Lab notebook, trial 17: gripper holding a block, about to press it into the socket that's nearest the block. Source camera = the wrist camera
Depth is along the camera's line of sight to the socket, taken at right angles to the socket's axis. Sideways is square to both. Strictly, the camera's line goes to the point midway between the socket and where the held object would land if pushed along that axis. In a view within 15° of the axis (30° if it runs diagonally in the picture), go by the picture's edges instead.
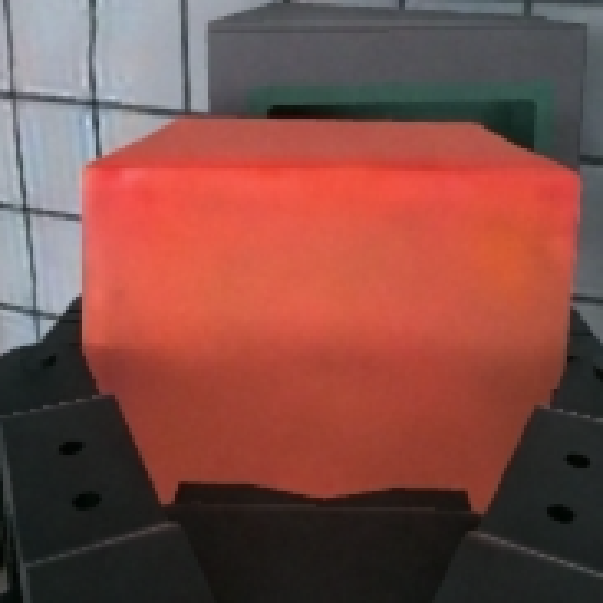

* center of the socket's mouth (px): (401, 234)
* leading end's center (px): (324, 268)
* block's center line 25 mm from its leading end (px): (323, 305)
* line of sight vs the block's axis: 17°
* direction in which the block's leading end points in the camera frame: [0.01, -0.12, 0.99]
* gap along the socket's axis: 22.6 mm
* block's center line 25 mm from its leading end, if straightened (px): (341, 314)
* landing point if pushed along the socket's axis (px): (312, 236)
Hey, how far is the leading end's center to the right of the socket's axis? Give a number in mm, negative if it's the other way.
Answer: -20.7
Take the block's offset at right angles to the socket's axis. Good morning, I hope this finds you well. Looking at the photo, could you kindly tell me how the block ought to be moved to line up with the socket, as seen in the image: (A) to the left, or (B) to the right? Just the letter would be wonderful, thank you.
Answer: B
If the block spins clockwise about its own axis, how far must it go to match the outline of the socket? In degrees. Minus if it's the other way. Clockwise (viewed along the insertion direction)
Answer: -2
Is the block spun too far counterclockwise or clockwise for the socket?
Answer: Clockwise
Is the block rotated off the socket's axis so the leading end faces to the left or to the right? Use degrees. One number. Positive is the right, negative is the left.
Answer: 5
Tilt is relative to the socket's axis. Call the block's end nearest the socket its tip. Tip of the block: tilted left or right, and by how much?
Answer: Right by 5°
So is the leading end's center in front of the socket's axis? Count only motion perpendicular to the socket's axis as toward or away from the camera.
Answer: yes
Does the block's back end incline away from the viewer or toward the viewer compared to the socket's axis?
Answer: toward
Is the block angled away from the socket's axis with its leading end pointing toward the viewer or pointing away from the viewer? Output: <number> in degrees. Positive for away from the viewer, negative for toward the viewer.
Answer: 7
